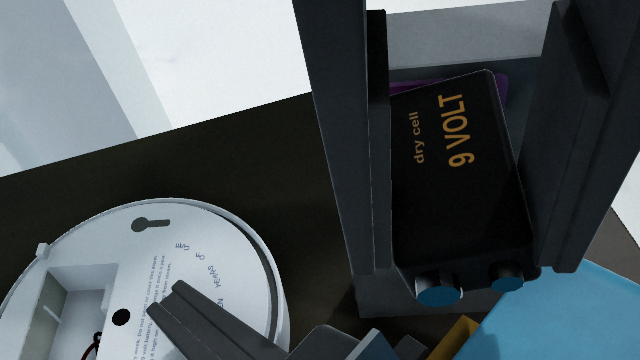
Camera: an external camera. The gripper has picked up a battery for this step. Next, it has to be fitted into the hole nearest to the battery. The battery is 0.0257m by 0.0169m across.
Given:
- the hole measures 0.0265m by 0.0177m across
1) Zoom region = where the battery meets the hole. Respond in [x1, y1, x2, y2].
[220, 0, 560, 340]
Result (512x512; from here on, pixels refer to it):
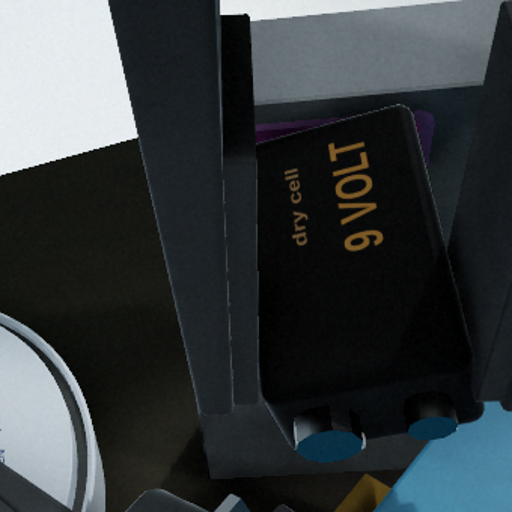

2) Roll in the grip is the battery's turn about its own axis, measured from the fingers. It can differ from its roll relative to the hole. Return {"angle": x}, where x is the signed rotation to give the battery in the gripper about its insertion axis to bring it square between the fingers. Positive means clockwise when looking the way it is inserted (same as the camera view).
{"angle": 16}

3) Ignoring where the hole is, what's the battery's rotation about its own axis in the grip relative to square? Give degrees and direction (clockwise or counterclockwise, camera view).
16° counterclockwise

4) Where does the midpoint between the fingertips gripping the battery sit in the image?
(355, 331)

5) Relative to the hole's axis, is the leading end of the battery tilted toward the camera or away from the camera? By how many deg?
0 degrees

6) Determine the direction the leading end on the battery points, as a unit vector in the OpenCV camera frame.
[0.00, -0.79, 0.62]

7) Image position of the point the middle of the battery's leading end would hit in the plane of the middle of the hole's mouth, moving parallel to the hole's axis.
(332, 155)

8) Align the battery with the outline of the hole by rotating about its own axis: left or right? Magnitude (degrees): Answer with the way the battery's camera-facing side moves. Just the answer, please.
right, 15 degrees

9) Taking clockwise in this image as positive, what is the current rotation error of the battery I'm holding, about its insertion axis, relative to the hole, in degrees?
-15°

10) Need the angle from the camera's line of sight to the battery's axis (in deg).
46 degrees

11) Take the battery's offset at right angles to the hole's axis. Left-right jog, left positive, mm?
0.8 mm

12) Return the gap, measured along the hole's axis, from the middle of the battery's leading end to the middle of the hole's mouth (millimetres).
0.6 mm

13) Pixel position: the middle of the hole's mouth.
(329, 166)

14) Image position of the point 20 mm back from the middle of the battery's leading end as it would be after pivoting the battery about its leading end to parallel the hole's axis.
(350, 259)

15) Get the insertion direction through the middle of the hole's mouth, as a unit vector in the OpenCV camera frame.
[0.00, -0.78, 0.62]

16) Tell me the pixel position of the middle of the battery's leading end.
(333, 157)

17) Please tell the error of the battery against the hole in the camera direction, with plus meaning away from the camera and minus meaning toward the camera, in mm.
-2.3 mm

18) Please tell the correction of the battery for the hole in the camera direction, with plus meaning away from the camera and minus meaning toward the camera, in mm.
+2.3 mm

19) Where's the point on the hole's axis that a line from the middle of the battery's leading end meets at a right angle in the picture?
(329, 169)

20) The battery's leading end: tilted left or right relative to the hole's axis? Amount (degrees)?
0 degrees

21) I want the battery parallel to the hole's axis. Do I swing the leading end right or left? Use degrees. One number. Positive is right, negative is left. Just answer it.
0
